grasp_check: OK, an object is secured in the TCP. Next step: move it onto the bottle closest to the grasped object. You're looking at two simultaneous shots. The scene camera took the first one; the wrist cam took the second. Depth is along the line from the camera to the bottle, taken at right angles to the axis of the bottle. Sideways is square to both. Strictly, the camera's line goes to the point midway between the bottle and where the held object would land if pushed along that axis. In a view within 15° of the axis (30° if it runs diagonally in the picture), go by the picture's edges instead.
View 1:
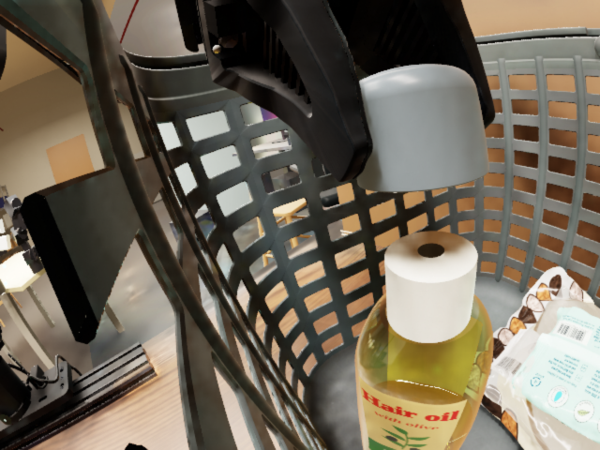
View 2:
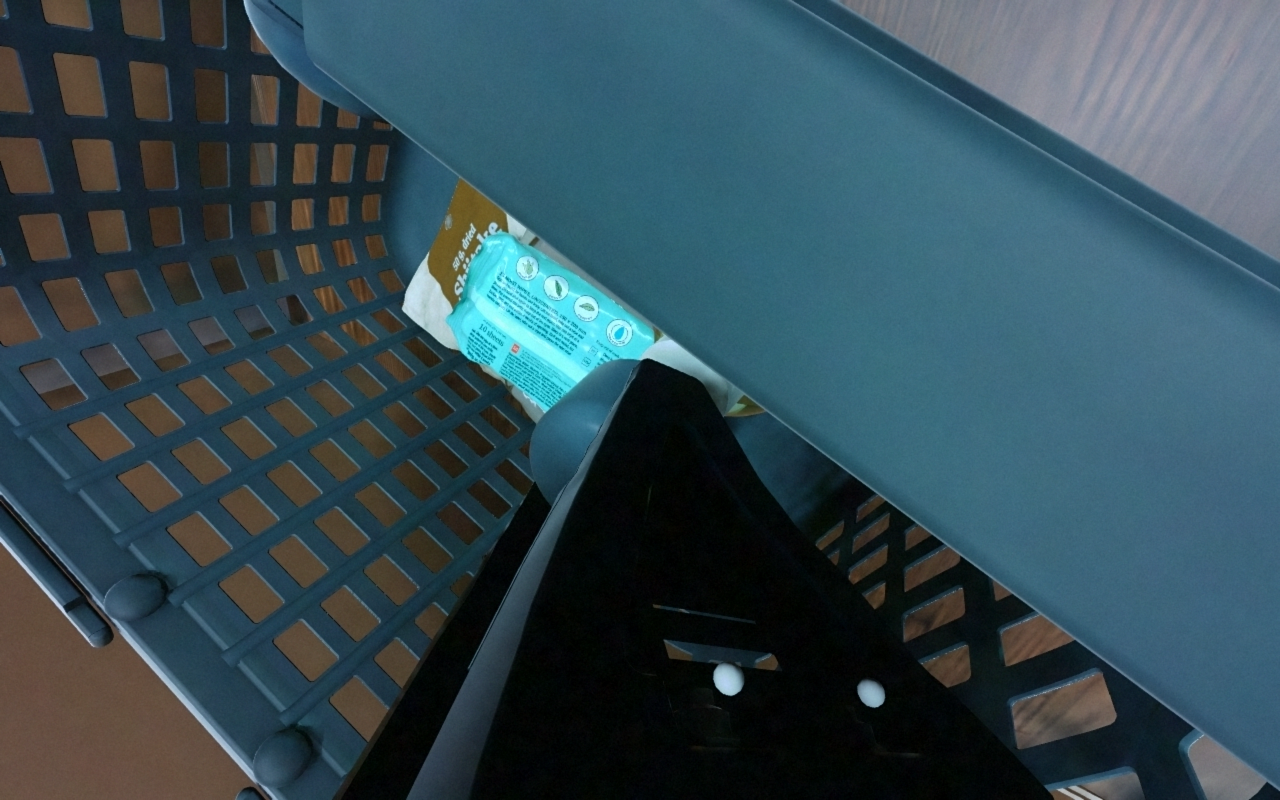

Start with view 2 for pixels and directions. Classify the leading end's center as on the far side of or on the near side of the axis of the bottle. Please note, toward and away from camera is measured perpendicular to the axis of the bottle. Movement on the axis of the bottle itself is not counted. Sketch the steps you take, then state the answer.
View 2: leading end at (640, 425), bottle at (677, 390)
View 1: leading end at (423, 173), bottle at (431, 250)
Let g be the gap along the axis, d the offset away from view 2's camera, and s the offset downward in view 2
s ≈ 0.1 mm
In view 2 it looks 11.8 mm out along the axis: 0.58 g + 0.82 d = 11.8
In view 1 it looks 19.1 mm out along the axis: 0.86 g + 0.32 d + 0.4 s = 19.1
Solving: g = 22.8 mm, d = -1.7 mm
Final answer: Near side
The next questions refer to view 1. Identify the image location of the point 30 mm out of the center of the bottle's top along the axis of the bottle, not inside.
(425, 143)
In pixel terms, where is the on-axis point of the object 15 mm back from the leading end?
(413, 113)
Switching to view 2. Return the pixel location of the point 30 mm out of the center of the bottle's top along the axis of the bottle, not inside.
(620, 443)
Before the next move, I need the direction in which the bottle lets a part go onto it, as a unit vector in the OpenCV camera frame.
[0.48, -0.41, 0.78]
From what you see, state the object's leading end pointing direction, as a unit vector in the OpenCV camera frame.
[0.42, -0.46, 0.78]
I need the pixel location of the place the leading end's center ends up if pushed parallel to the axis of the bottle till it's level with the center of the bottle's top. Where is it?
(681, 387)
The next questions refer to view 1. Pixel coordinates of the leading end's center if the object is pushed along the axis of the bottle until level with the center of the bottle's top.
(426, 252)
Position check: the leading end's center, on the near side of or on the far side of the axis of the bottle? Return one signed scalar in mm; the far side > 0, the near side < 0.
-1.0
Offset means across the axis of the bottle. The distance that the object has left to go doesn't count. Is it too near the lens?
Yes
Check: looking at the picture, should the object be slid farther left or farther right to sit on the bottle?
Farther right
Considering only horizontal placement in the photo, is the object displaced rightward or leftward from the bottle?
It's displaced leftward.
